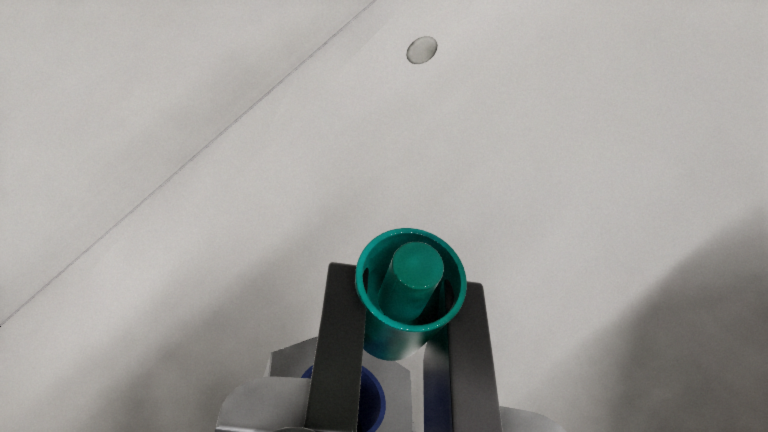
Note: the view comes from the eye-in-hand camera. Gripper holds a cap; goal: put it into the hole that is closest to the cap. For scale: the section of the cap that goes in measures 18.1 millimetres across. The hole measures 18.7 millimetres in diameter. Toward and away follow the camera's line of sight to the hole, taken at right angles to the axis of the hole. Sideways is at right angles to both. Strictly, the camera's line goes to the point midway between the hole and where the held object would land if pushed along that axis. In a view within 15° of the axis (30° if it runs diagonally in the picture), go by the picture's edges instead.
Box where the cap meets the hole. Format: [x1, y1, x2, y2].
[170, 82, 520, 432]
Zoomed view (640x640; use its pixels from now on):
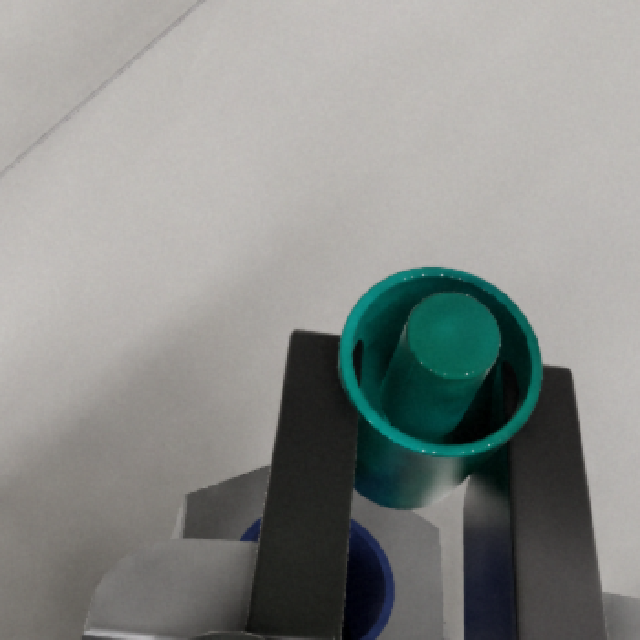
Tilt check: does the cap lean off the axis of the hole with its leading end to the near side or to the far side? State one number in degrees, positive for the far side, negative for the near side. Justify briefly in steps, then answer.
If it were straight, the cap would be seen about 37° from end-on
It's seen about 22° from end-on
Its tail end leans 37 - 22 = 15° to the near side, so its leading end points to the far side
Final answer: 15
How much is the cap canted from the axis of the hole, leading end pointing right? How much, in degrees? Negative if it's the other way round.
1
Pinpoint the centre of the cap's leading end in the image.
[401, 442]
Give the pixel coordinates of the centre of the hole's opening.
[313, 579]
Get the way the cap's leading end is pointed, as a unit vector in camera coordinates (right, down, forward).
[-0.16, 0.48, 0.86]
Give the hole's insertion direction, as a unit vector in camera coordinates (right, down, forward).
[-0.27, 0.65, 0.71]
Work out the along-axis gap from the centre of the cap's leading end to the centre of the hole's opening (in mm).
32.8
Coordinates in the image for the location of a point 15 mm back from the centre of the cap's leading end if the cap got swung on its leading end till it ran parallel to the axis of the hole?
[444, 360]
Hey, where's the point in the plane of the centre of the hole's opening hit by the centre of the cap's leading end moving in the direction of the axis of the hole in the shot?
[328, 583]
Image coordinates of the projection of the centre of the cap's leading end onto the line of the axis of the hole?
[384, 437]
